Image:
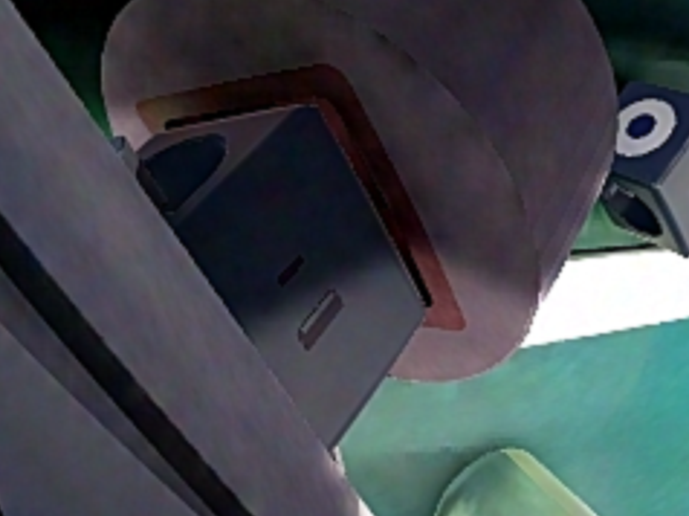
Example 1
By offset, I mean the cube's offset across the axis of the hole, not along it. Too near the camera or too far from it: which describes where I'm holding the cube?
Too near the camera.
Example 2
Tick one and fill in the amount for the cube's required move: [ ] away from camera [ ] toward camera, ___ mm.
Away from camera, 2 mm
